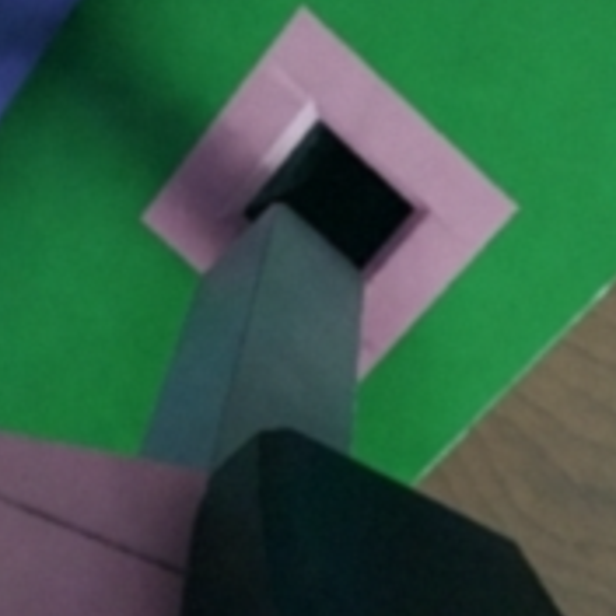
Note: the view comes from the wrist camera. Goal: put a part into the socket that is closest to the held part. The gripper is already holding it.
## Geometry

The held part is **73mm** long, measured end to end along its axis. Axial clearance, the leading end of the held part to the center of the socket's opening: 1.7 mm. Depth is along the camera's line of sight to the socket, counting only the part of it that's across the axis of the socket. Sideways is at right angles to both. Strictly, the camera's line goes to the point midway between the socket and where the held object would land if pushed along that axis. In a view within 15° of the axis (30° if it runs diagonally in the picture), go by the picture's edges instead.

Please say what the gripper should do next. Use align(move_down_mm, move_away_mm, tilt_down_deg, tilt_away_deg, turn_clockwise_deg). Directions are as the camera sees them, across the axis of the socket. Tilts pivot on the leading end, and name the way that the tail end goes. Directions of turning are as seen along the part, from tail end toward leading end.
align(-1.7, -4.4, -17, 5, -5)
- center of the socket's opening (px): (323, 213)
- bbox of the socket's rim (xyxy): [226, 107, 423, 313]
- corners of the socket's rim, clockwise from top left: (312, 107), (423, 210), (333, 313), (226, 215)
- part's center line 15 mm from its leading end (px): (268, 343)
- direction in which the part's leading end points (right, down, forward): [-0.04, -0.52, 0.85]
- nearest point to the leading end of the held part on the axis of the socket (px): (316, 216)
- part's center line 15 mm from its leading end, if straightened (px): (219, 302)
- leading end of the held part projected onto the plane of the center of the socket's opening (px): (293, 255)
